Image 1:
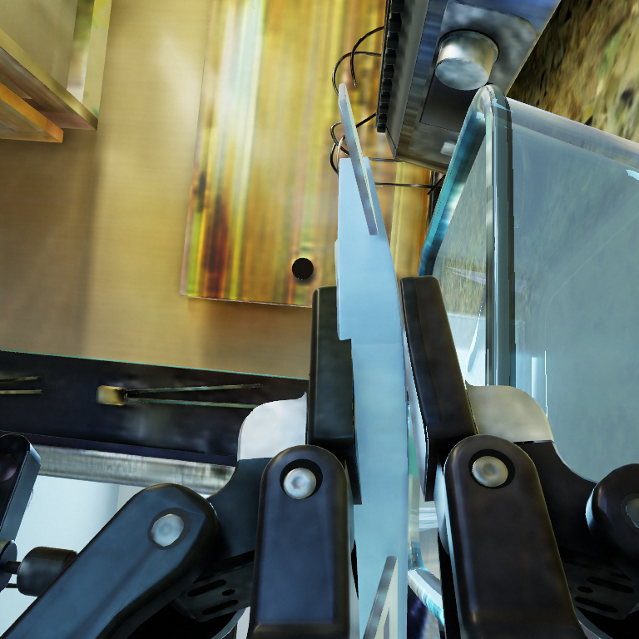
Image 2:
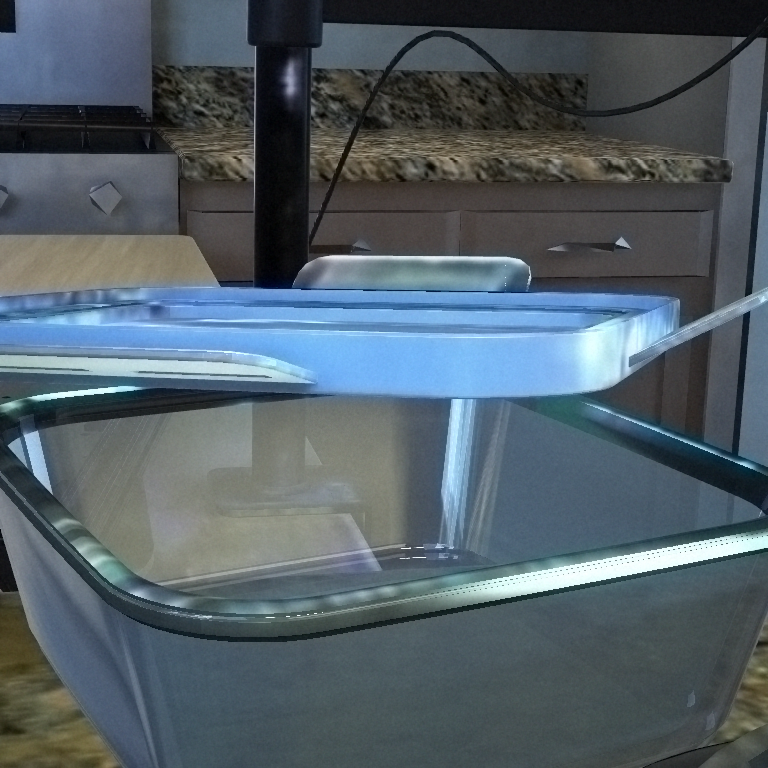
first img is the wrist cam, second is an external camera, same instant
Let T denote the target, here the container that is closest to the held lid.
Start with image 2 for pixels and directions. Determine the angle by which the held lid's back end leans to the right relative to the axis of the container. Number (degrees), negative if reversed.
-1
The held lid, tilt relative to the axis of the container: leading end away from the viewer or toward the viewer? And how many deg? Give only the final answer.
Toward, 7 degrees
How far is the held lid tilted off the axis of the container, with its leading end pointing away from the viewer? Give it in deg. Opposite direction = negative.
-7
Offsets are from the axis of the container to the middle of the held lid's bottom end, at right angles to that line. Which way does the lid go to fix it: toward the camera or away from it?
Toward the camera, 17.2 mm.
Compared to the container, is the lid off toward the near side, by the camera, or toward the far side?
Toward the far side, 17.2 mm.
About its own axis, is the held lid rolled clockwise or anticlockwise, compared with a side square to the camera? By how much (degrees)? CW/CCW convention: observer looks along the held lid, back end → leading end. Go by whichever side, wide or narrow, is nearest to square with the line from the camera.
Clockwise, 21 degrees
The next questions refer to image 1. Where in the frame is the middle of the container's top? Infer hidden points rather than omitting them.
[433, 371]
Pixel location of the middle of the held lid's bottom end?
[381, 423]
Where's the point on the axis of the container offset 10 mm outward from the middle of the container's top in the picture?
[407, 369]
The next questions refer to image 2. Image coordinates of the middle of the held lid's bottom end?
[294, 351]
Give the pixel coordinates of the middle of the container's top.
[365, 448]
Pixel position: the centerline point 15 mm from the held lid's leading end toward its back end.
[293, 289]
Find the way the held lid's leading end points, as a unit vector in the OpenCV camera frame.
[0.00, 0.99, 0.11]
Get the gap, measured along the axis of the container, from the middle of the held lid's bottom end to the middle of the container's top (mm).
19.3 mm
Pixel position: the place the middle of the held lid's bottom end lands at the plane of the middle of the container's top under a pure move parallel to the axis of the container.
[293, 427]
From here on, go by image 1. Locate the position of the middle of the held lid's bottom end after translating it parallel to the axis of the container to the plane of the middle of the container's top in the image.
[434, 428]
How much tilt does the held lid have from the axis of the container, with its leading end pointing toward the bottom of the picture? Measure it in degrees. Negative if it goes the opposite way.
-7
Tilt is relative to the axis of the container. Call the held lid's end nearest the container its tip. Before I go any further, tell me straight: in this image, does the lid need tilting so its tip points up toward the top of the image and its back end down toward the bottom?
No
